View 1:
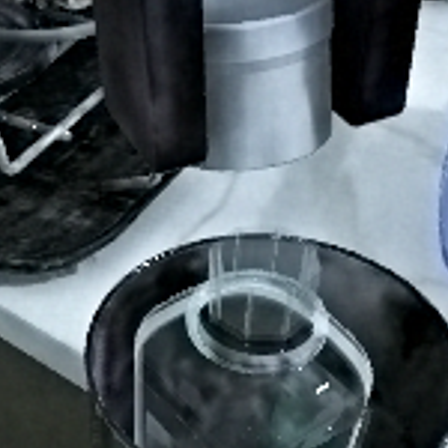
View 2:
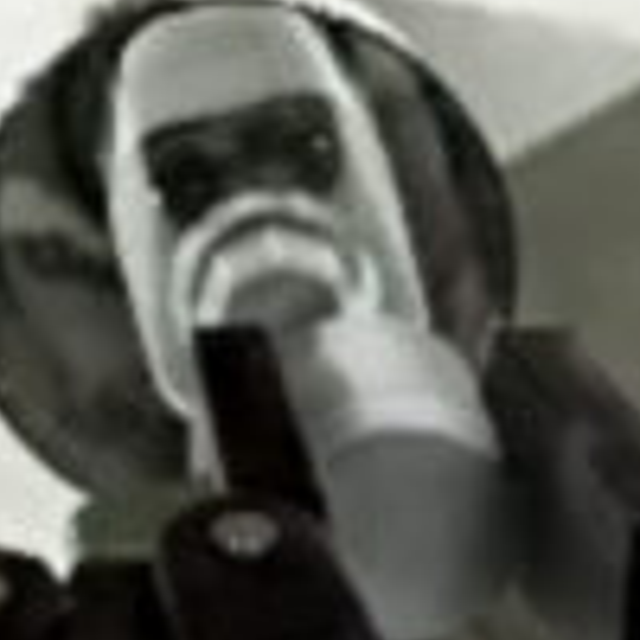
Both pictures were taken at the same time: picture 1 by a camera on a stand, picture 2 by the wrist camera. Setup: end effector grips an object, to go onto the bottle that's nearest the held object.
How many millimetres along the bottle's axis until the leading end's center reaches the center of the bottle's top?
23 mm

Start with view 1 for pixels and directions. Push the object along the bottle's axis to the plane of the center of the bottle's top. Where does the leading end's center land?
(234, 263)

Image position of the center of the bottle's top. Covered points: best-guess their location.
(265, 257)

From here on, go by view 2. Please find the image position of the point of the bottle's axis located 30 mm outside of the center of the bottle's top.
(310, 443)

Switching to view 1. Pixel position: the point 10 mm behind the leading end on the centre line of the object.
(243, 66)

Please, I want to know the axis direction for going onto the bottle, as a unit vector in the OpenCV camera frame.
[0.01, 0.67, 0.74]

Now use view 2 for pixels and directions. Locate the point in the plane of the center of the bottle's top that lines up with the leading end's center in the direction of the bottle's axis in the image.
(332, 336)

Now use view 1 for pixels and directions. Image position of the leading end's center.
(248, 137)

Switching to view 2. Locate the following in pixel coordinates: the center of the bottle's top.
(284, 333)

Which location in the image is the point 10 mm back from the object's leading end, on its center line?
(378, 480)

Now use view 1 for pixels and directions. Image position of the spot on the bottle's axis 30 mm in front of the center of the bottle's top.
(289, 84)

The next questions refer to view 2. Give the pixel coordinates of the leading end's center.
(357, 417)

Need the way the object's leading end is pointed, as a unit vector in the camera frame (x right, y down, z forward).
[-0.02, -0.35, 0.94]

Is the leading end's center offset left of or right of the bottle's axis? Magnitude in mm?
5 mm right

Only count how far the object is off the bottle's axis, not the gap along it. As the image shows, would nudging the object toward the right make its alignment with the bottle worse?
Yes

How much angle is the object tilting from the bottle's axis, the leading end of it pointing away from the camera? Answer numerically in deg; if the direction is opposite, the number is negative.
-13

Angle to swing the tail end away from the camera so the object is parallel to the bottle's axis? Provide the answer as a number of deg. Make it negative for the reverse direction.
-13

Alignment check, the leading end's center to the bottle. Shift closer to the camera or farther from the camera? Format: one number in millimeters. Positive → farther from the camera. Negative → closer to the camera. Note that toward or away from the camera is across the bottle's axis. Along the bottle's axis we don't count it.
-2

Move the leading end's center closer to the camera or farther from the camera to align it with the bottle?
Closer

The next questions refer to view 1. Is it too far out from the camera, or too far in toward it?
Too far in toward the camera, 2 mm.

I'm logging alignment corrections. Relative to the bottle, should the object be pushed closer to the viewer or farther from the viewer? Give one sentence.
It should be pushed farther from the viewer.
